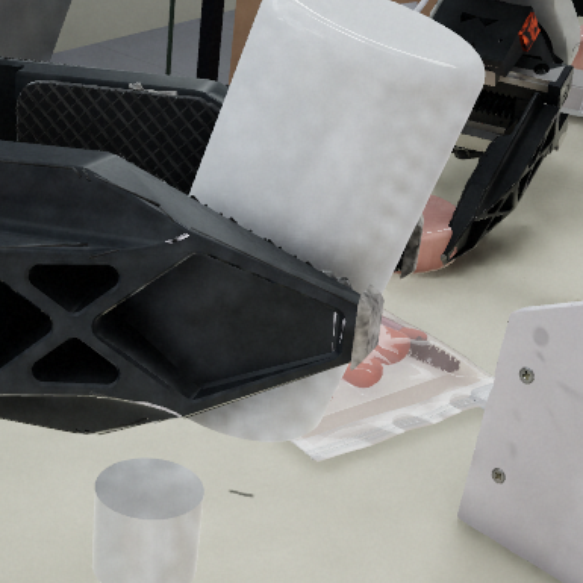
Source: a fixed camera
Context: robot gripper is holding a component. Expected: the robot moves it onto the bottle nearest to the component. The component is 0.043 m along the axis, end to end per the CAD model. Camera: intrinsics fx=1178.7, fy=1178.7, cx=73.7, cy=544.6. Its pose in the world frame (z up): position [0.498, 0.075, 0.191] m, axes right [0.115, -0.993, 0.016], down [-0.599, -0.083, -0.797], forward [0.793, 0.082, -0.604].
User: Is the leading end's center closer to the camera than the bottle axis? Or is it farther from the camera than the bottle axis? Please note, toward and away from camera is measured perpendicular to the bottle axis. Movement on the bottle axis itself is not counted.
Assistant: Closer
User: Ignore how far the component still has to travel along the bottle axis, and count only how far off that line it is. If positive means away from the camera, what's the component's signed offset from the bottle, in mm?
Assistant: -3.2 mm
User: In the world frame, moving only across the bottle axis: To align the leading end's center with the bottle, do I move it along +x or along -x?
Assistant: +x
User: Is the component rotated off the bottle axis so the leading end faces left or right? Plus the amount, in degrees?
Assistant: 15 degrees left
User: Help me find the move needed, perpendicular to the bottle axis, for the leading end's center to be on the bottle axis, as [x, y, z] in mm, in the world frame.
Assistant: [3.2, 8.5, 0.0]
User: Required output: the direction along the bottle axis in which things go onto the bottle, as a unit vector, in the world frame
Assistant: [0.00, 0.00, -1.00]
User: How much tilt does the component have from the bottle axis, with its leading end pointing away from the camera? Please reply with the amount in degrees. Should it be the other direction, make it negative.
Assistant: 1
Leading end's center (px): [226, 380]
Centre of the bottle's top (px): [149, 482]
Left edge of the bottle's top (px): [94, 477]
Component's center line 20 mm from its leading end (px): [291, 229]
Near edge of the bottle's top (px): [145, 514]
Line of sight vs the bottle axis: 56 degrees
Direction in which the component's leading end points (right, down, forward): [-0.27, 0.73, 0.62]
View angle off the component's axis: 61 degrees
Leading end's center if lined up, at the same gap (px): [157, 363]
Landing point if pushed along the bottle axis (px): [213, 501]
